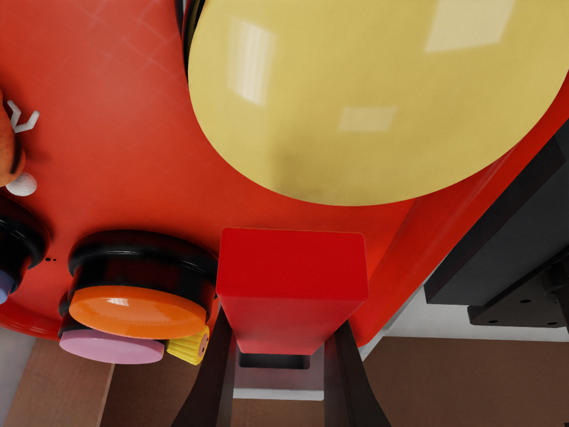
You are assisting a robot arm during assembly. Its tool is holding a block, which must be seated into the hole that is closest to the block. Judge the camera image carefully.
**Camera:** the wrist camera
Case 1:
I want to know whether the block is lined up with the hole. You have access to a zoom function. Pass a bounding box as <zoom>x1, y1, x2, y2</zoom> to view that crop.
<zoom>100, 127, 400, 427</zoom>
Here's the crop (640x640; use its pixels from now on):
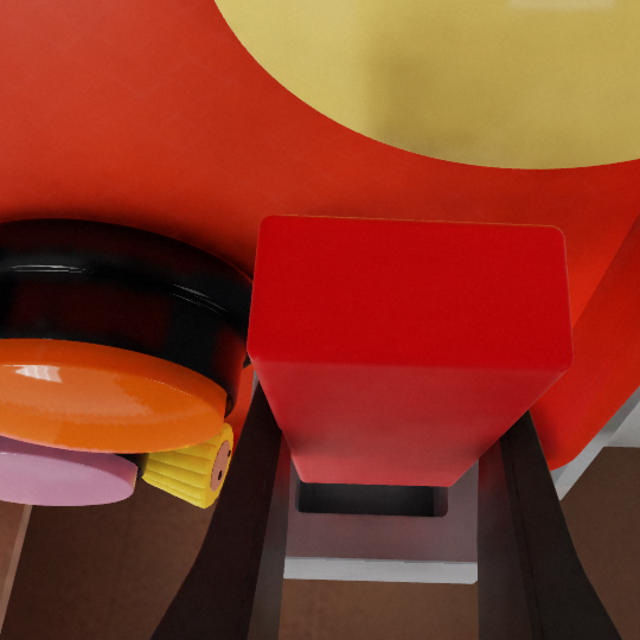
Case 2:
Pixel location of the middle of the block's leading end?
(378, 446)
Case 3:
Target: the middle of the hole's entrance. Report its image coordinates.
(372, 473)
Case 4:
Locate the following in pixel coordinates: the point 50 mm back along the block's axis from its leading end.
(391, 386)
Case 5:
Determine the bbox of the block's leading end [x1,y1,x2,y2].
[298, 406, 454, 487]
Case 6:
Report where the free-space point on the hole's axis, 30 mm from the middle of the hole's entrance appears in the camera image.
(383, 432)
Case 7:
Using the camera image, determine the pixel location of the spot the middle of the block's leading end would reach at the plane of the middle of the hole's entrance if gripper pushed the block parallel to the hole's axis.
(373, 466)
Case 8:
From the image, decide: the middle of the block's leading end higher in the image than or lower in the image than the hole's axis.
higher
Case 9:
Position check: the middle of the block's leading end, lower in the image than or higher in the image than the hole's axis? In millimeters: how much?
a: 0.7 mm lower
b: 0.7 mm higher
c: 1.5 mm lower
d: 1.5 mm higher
d
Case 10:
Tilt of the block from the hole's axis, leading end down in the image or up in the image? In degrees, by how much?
up, 6°
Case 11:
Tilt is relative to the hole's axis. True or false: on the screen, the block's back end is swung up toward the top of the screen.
False
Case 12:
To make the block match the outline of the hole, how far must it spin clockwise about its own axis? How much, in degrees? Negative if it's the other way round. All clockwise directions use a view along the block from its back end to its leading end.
0
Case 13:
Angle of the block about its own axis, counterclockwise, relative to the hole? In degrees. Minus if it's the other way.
0
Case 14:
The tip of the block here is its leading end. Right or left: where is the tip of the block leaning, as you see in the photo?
right
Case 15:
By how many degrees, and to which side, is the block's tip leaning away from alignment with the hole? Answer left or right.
2 degrees, right
